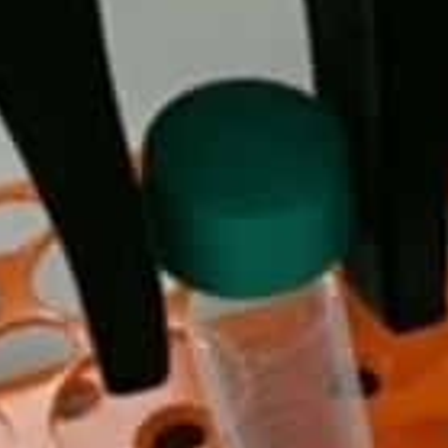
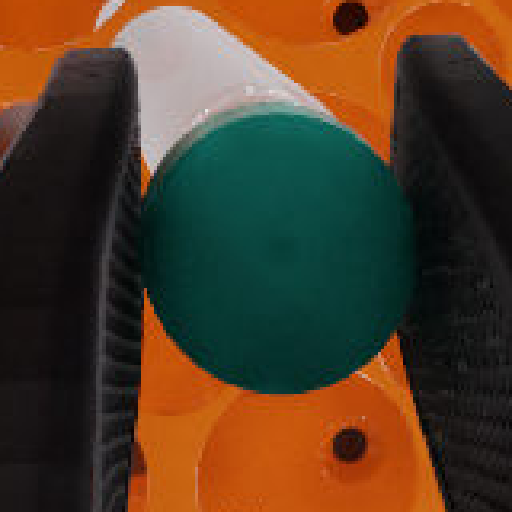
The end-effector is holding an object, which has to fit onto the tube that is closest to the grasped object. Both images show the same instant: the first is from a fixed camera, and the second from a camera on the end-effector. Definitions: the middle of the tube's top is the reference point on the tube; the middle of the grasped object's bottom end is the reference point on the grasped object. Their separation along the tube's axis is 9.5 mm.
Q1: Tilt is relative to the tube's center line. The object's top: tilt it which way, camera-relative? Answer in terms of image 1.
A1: Away from the camera.
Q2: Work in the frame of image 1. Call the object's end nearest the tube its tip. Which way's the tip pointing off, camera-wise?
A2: Away from the camera.
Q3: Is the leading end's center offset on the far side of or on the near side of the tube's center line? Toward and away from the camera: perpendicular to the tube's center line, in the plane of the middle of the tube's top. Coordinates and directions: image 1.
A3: far side
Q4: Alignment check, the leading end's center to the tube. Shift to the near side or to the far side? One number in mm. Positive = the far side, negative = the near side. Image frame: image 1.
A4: -3
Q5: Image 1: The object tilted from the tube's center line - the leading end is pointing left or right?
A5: left
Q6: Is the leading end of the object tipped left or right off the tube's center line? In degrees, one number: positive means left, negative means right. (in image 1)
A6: 8
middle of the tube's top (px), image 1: x=262, y=305
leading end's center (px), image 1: x=248, y=220
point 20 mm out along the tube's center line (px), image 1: x=224, y=156
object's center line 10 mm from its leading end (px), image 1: x=246, y=153
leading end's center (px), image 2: x=271, y=238
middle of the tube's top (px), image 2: x=260, y=177
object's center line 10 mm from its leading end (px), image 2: x=279, y=251
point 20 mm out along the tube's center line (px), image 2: x=311, y=243
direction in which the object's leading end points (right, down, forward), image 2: [0.00, 0.14, 0.99]
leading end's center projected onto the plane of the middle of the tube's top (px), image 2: x=250, y=207
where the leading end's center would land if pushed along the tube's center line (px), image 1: x=265, y=287
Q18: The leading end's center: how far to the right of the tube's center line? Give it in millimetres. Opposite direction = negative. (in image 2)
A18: -1
